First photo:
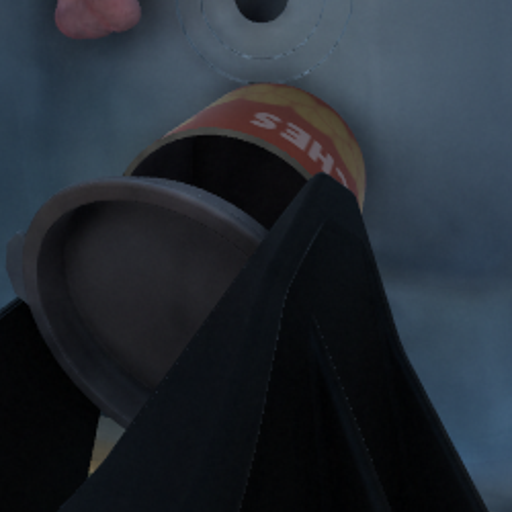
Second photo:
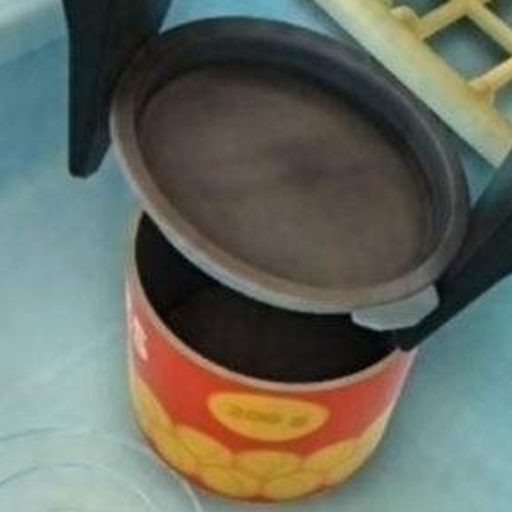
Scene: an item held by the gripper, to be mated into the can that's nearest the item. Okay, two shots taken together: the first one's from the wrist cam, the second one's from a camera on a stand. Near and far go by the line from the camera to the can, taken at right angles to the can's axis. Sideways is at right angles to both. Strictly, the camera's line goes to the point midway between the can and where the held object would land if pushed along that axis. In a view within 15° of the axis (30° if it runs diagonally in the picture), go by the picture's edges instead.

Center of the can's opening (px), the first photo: [221, 251]
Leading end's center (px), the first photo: [183, 303]
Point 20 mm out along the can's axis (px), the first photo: [191, 299]
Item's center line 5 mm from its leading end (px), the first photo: [171, 322]
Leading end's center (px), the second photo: [288, 183]
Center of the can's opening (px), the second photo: [288, 257]
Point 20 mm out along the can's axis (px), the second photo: [300, 197]
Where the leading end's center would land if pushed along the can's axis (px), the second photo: [274, 262]
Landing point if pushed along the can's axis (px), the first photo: [224, 239]
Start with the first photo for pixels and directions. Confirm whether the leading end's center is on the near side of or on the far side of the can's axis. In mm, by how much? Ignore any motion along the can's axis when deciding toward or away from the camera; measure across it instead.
Near side, 3.0 mm
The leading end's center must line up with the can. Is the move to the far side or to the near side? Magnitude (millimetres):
Far side, 3.0 mm
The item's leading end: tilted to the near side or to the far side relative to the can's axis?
Near side
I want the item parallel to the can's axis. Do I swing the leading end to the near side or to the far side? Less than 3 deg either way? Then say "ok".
Far side
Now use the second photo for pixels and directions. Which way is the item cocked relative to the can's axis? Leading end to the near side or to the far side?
Near side
